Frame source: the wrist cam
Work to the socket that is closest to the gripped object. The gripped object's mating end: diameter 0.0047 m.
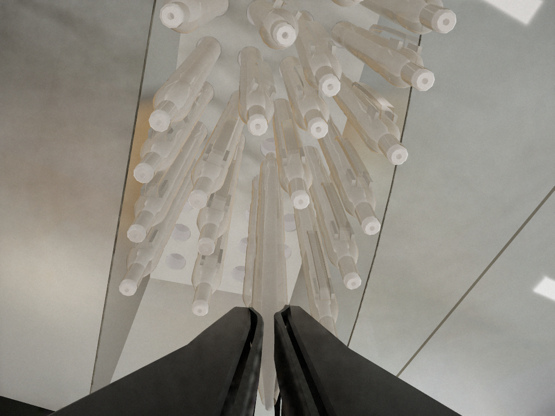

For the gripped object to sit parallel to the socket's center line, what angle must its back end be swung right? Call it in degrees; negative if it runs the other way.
0

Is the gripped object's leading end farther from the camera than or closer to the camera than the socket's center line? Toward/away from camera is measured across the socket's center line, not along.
Farther

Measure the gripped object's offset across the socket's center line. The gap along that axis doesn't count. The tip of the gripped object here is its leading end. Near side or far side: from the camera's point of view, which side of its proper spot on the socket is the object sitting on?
Far side

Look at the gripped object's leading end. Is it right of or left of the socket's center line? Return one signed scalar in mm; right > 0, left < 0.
-0.2

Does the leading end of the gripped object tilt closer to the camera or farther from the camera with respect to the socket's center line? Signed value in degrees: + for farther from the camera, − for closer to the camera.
2

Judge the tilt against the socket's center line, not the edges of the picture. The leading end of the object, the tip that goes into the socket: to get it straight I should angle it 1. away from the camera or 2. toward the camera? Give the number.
2
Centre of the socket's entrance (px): (271, 148)
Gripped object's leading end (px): (271, 155)
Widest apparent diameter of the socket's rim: 21 px
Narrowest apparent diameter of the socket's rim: 20 px
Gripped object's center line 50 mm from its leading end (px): (270, 204)
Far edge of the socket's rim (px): (271, 158)
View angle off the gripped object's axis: 20°
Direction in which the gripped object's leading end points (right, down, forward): [-0.01, -0.45, 0.90]
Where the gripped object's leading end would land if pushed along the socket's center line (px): (271, 155)
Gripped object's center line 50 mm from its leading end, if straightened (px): (269, 208)
